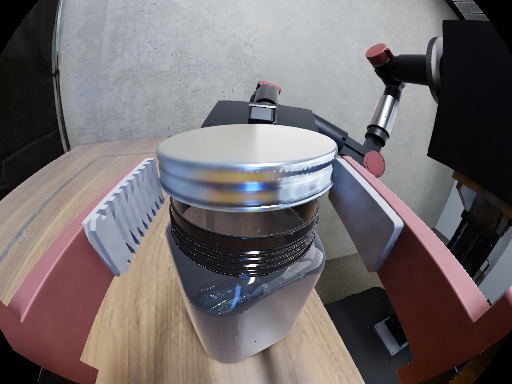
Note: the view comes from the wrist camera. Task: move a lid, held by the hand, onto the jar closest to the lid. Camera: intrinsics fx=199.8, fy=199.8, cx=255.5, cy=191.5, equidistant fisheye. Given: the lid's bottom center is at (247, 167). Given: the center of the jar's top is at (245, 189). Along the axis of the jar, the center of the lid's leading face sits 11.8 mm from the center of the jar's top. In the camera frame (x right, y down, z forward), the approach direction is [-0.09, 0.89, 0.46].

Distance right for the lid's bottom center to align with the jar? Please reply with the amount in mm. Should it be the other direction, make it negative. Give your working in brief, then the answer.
Bottom at (247, 167), jar at (245, 189)
Gap along the axis ≈ 11.8 mm
Pushed straight on, it lands at (245, 189)
Its miss has a component of 0.5 px right
Scale that way ≈ 1.96 px/mm
Offset = 0.5 / 1.96 = 0.3 mm
=> -0.3
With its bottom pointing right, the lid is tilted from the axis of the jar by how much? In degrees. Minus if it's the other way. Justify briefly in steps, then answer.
Bottom at (247, 167)
10 mm back along its center line: (247, 147)
If it were straight, that would be at (248, 147)
The difference has a component of 1.8 px left
At about 2.14 px/mm, that's 1.8 / 2.14 = 0.8 mm
Its tail end leans asin(0.8 / 10) = 5° that way, so its bottom points right
=> 5
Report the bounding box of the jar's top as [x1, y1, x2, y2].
[169, 163, 319, 239]
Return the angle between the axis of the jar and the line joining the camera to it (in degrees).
63°
